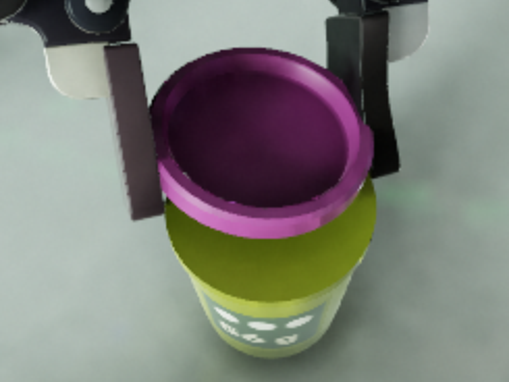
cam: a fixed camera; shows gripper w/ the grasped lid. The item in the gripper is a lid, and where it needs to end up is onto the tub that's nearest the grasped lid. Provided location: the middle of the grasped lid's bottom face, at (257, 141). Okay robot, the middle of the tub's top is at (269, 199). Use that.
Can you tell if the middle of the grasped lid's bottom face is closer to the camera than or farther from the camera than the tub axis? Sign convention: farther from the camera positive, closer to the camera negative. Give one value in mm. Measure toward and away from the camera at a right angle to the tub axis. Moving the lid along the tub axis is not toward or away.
12.2
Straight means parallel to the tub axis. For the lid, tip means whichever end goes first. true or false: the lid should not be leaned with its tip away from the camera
false
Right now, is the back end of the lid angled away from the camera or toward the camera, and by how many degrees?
Away from the camera, 2 degrees
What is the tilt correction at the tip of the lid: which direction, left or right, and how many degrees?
Right, 9°
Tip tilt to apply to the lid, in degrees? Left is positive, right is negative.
-9°
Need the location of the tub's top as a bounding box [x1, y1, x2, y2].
[164, 116, 375, 302]
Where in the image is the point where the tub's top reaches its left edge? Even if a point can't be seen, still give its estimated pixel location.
(163, 209)
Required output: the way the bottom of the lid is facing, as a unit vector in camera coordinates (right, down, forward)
[-0.08, 0.66, 0.75]
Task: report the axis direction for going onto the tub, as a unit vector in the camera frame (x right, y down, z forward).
[0.09, 0.62, 0.78]
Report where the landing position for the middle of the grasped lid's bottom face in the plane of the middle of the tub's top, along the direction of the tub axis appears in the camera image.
(258, 154)
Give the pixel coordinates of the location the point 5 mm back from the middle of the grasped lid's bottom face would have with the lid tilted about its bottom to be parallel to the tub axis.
(255, 128)
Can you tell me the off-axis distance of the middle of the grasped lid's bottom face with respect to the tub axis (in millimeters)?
12.3 mm
